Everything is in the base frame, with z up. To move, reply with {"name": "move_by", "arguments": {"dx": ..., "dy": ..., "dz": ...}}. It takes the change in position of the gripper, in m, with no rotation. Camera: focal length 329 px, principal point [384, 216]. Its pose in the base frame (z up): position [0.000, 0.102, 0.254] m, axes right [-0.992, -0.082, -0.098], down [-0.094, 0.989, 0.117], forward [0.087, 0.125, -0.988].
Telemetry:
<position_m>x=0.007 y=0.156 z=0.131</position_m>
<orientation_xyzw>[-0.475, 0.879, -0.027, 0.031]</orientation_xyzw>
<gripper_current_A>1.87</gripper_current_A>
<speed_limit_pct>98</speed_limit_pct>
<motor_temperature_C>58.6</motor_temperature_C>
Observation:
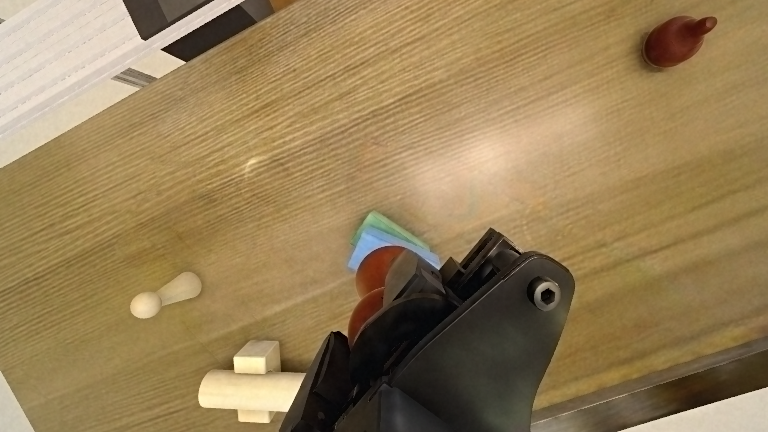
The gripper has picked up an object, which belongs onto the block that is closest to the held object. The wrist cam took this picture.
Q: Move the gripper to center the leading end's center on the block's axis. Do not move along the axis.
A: {"name": "move_by", "arguments": {"dx": 0.003, "dy": 0.007, "dz": 0.000}}

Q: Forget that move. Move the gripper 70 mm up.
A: {"name": "move_by", "arguments": {"dx": 0.000, "dy": 0.000, "dz": 0.070}}
